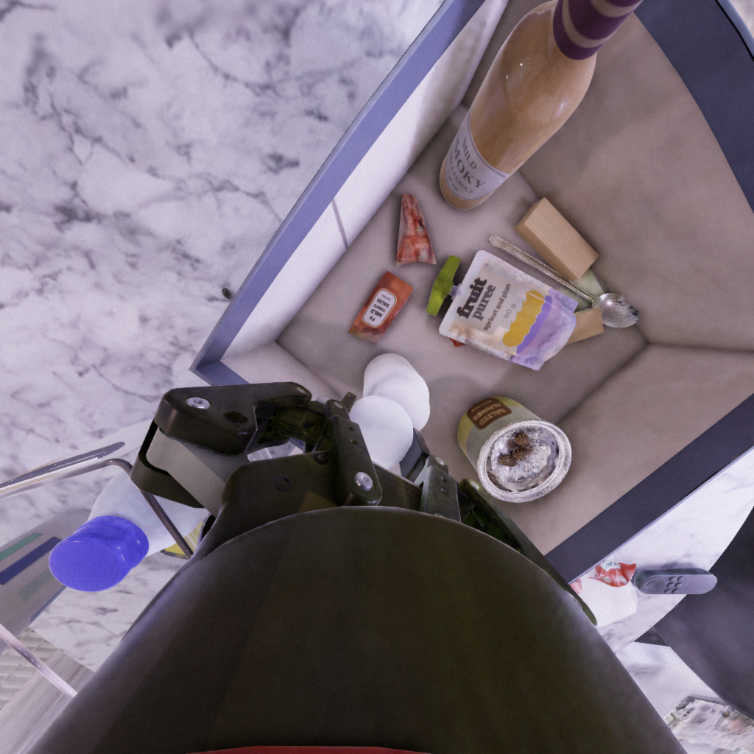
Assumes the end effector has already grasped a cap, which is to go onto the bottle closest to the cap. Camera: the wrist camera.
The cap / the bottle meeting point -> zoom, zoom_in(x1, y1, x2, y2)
zoom_in(300, 330, 510, 540)
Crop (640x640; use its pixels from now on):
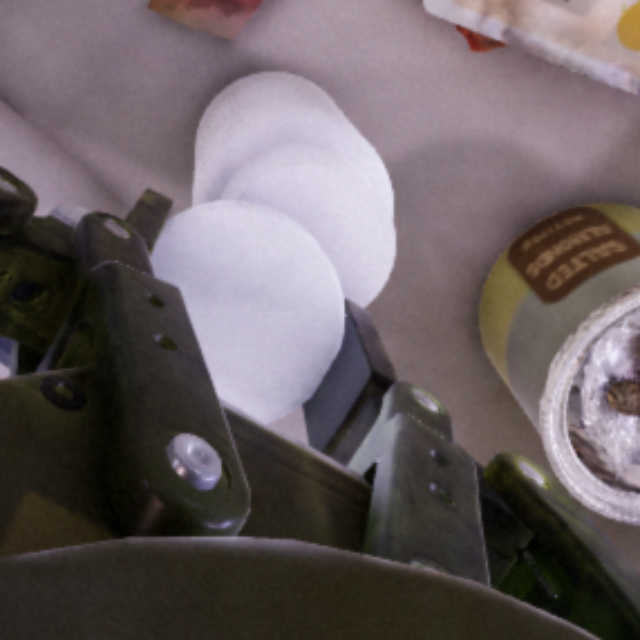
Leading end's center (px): [231, 304]
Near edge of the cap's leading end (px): [209, 201]
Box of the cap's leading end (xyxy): [125, 199, 336, 407]
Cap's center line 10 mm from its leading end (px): [232, 319]
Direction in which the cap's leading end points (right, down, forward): [-0.03, -0.08, 1.00]
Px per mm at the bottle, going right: 4.4
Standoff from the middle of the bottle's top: 7 mm
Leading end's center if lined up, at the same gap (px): [311, 262]
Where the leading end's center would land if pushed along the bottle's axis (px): [230, 290]
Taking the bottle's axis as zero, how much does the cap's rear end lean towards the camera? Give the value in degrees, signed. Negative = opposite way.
10.6
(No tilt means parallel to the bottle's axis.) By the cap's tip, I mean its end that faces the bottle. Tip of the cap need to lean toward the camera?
Yes
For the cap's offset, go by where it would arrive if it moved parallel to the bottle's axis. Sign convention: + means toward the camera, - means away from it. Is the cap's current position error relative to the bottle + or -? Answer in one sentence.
The error is -.
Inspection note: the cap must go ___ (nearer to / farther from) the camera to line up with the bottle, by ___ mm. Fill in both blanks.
Nearer to, 6 mm
